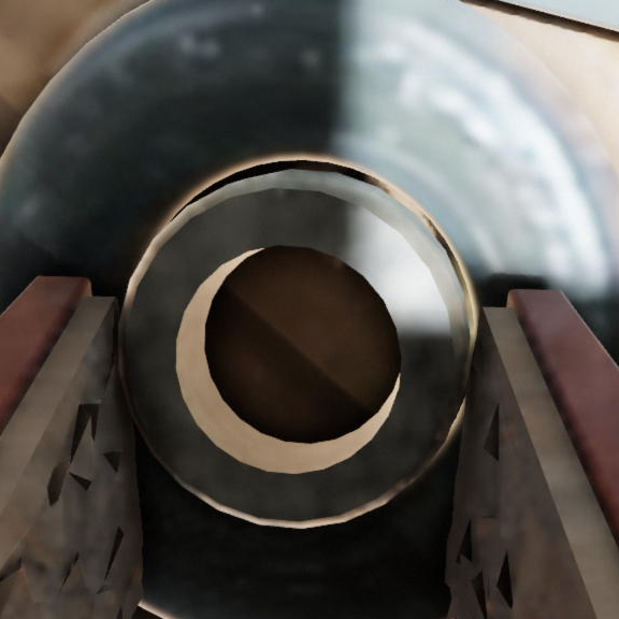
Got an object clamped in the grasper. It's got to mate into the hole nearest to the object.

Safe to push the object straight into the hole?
Yes. It's lined up and straight, so slide it straight in.
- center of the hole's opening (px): (292, 354)
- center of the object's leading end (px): (303, 345)
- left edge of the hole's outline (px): (69, 350)
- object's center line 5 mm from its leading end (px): (294, 355)
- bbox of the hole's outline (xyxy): [69, 107, 523, 566]
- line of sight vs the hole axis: 11°
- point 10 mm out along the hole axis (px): (272, 377)
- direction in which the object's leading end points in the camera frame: [0.09, -0.32, 0.94]
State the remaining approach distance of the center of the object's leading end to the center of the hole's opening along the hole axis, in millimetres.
Unclear when looking along the axis: about 0 to 5 mm. A side view would help.
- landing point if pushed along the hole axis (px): (308, 339)
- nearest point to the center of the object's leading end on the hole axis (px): (287, 360)
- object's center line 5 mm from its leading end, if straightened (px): (294, 356)
